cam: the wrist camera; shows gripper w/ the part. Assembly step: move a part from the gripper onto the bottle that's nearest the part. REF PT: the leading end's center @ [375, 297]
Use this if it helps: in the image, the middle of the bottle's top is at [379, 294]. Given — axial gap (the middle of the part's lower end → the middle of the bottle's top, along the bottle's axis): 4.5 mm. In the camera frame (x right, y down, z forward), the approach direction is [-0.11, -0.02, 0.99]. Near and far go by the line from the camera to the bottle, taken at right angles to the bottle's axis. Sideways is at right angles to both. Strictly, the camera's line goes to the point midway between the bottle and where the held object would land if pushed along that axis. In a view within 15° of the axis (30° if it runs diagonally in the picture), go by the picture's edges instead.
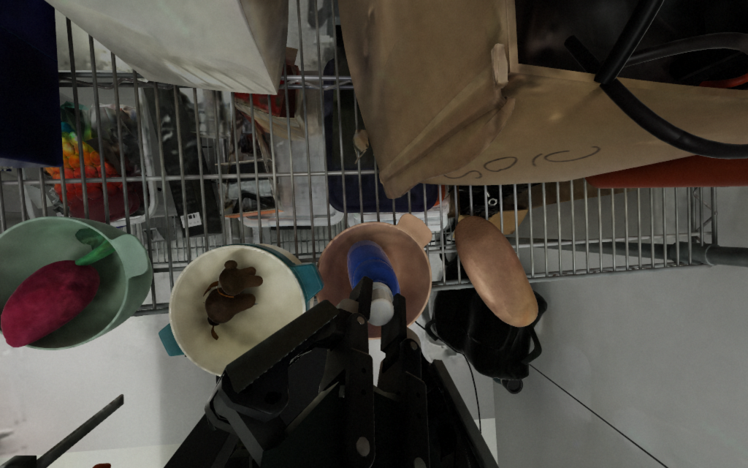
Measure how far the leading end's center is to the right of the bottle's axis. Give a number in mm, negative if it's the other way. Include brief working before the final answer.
Leading end at [375, 297], bottle at [379, 294]
Gap along the axis ≈ 4.5 mm
Pushed straight on, it lands at [375, 295]
Its miss has a component of 5.0 px left
Scale that way ≈ 1.3 px/mm
Offset = 5.0 / 1.3 = 3.8 mm
Final answer: -3.8
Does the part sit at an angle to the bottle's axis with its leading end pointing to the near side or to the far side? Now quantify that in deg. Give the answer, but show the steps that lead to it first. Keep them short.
Leading end at [375, 297]
20 mm back along its center line: [379, 309]
If it were straight, that would be at [379, 305]
The difference has a component of 3.9 px to the far side
At about 1.46 px/mm, that's 3.9 / 1.46 = 2.7 mm
Its tail end leans asin(2.7 / 20) = 8° that way, so its leading end points to the near side
Final answer: 8 deg to the near side
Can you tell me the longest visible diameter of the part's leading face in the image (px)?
33
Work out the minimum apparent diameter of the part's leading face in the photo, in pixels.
30
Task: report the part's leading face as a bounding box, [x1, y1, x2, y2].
[359, 281, 391, 312]
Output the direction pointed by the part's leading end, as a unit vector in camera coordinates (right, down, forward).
[-0.11, -0.17, 0.98]
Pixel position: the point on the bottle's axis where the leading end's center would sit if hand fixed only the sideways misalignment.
[380, 295]
